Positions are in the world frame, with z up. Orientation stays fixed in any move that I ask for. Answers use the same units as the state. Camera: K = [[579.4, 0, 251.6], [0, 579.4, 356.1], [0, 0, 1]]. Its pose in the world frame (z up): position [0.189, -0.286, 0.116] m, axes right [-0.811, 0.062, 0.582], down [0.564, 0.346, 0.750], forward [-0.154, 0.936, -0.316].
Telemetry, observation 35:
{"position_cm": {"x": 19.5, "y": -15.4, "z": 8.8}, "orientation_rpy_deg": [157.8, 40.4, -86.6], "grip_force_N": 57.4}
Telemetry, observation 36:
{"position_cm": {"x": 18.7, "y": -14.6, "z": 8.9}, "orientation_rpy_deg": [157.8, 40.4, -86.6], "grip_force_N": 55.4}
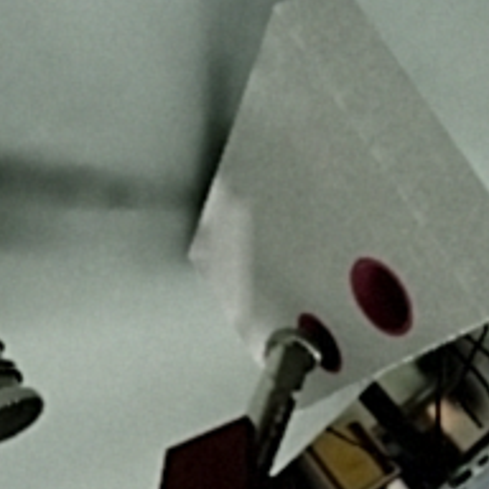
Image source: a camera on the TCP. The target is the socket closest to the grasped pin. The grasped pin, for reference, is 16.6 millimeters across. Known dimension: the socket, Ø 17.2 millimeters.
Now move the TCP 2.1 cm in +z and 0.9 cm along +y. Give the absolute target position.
{"x": 18.7, "y": -13.7, "z": 11.0}
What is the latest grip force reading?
55.4 N
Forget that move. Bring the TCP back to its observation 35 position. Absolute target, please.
{"x": 19.5, "y": -15.4, "z": 8.8}
